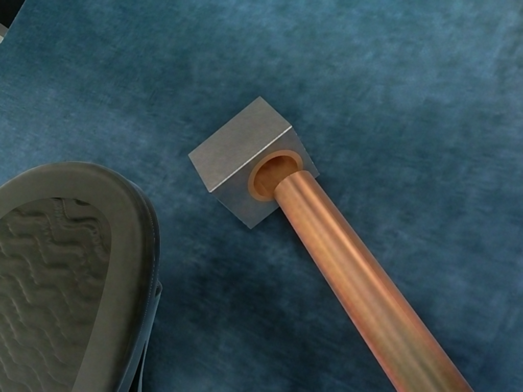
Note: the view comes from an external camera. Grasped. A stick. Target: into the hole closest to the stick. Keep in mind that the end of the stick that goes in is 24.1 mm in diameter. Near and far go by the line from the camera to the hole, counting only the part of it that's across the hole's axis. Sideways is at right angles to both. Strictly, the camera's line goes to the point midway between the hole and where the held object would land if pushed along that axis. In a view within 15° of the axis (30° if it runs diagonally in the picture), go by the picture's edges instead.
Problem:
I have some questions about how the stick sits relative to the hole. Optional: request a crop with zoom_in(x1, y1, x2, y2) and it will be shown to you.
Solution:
zoom_in(210, 120, 430, 340)
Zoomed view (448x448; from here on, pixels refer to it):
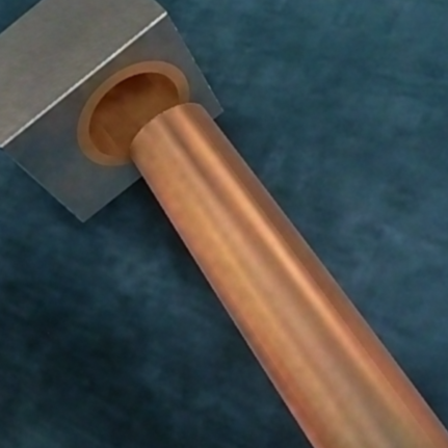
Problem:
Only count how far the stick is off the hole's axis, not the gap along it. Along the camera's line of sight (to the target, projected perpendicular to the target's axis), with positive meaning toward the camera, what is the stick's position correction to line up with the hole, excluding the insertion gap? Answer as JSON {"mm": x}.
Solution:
{"mm": 7.2}
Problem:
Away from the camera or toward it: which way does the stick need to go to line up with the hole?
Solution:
toward
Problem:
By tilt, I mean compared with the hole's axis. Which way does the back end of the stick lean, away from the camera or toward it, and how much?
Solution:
Away from the camera, 15 degrees.
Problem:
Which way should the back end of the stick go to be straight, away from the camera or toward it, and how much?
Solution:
Toward the camera, 15 degrees.
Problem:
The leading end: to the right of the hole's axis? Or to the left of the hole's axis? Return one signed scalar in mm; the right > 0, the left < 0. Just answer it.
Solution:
3.7
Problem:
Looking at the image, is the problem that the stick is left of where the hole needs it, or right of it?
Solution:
It's right of it.
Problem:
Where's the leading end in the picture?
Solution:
(166, 131)
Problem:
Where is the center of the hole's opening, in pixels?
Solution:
(134, 115)
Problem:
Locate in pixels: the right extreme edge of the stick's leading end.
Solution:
(202, 105)
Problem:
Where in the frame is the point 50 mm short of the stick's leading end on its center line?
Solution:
(276, 291)
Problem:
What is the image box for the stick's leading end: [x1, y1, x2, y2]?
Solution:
[128, 101, 203, 159]
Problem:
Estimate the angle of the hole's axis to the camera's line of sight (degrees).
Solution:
48 deg
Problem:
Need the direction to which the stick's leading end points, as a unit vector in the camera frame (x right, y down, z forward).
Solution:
[-0.48, -0.76, 0.43]
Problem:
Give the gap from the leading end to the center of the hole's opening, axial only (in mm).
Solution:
5.0 mm
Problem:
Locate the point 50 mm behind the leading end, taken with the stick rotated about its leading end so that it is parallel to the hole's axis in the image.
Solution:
(281, 265)
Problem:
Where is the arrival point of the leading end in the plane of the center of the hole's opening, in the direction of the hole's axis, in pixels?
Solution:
(156, 120)
